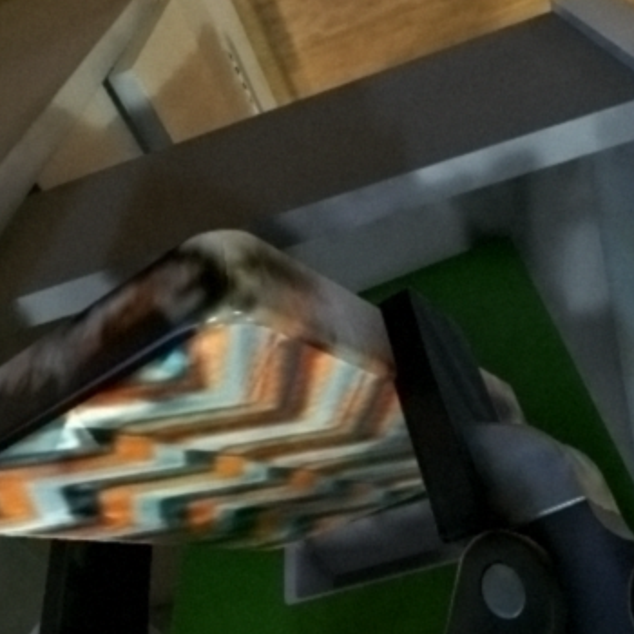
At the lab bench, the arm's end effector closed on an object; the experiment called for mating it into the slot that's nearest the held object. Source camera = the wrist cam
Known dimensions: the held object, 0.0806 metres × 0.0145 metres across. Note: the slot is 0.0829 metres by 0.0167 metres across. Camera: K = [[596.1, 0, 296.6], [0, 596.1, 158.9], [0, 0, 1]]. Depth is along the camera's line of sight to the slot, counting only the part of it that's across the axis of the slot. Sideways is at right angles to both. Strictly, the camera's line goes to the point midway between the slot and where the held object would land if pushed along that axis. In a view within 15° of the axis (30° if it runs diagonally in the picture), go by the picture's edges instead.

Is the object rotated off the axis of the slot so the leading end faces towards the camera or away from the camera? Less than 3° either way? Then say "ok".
away
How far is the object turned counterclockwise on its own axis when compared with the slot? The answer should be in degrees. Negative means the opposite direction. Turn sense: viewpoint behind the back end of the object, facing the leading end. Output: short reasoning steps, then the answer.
Across its leading end, its midline runs from (381, 444) to (397, 503)
Matched to the slot, that would run from (381, 444) to (397, 503)
So it's rolled about 0°
=> 0
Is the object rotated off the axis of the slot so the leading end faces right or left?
right
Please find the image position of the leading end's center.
(388, 473)
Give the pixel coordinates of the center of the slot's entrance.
(426, 532)
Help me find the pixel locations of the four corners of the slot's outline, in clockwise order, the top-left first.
(295, 538), (561, 462), (587, 524), (295, 600)
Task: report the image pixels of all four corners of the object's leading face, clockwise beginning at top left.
(274, 492), (506, 387), (533, 449), (283, 549)
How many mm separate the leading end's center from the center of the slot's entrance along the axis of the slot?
28.5 mm
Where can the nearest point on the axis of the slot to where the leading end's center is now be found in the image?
(386, 478)
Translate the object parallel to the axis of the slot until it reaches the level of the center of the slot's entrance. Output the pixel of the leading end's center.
(428, 526)
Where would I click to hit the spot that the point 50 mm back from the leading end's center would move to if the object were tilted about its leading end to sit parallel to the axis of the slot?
(300, 354)
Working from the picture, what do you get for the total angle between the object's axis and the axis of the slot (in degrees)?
22°
